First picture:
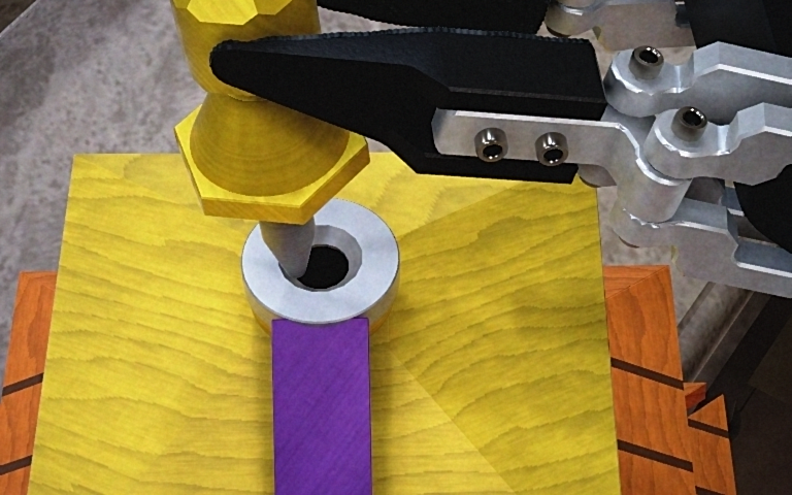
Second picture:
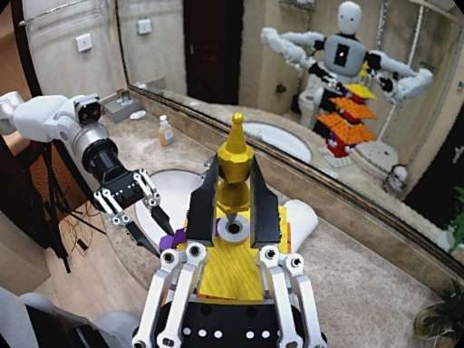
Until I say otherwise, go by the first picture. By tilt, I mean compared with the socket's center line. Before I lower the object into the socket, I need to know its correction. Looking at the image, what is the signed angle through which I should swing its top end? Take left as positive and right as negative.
-3.9°
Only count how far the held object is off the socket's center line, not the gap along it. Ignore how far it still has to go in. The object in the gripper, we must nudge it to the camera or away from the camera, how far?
Away from the camera, 3 mm.
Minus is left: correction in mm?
5 mm
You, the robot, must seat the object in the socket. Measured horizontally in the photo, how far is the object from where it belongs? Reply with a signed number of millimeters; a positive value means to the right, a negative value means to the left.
-5 mm
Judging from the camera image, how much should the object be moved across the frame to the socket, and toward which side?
5 mm toward the right
